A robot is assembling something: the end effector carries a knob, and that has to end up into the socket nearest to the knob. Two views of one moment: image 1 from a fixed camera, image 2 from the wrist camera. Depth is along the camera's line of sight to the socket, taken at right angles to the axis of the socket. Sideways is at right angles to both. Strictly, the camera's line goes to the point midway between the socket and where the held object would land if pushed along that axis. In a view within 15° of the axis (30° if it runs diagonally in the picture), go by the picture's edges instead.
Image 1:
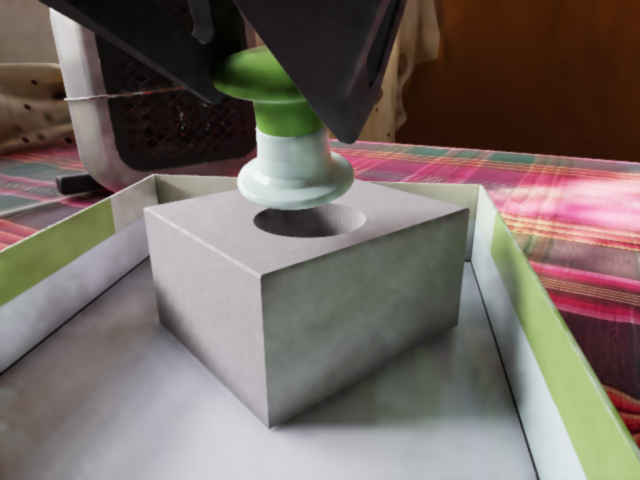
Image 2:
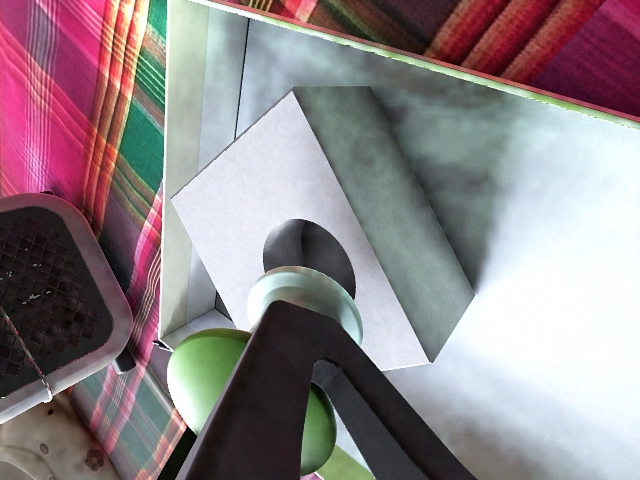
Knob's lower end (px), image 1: (296, 180)
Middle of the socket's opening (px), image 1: (309, 218)
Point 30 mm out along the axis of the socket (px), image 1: (307, 114)
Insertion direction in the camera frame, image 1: [0.01, 0.93, 0.36]
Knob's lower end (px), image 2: (304, 318)
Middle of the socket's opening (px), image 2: (305, 273)
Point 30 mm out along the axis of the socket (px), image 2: (229, 321)
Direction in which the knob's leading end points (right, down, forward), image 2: [0.34, -0.40, 0.85]
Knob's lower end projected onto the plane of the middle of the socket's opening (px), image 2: (334, 296)
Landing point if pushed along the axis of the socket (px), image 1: (297, 229)
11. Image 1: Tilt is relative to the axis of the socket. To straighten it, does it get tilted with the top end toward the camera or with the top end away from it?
Top away
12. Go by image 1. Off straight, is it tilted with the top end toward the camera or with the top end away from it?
Top toward
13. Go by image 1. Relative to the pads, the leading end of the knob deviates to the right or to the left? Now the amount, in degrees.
Right, 8 degrees
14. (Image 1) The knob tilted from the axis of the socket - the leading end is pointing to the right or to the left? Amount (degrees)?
Right, 3 degrees
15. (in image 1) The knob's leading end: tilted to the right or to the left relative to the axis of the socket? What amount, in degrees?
Right, 3 degrees
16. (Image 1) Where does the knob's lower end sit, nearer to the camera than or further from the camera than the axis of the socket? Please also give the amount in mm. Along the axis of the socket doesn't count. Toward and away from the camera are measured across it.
Nearer, 10.0 mm
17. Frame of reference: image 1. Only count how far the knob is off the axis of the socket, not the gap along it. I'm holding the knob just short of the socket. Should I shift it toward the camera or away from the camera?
I should shift it away from the camera.
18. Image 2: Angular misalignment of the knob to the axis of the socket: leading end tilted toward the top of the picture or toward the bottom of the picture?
Up
